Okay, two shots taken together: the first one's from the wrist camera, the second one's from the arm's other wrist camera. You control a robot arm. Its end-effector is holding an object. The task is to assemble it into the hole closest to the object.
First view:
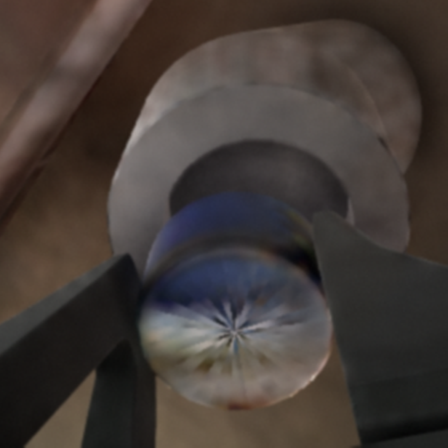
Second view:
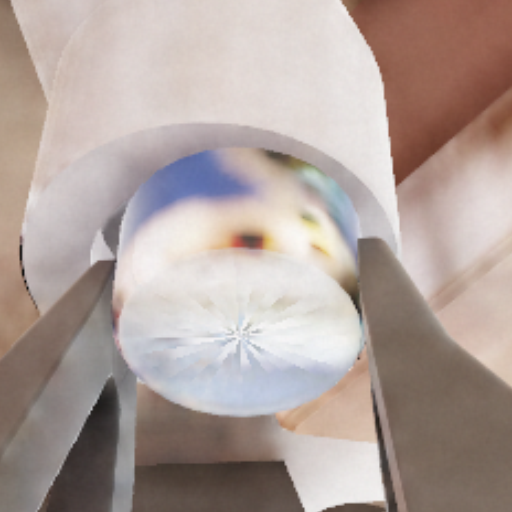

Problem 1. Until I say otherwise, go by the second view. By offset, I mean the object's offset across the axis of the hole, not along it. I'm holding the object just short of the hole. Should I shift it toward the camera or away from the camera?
I should shift it away from the camera.

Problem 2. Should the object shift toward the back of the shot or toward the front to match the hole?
Toward the back

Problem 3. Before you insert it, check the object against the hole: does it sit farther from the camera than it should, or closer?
Closer

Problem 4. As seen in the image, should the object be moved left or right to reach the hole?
Left
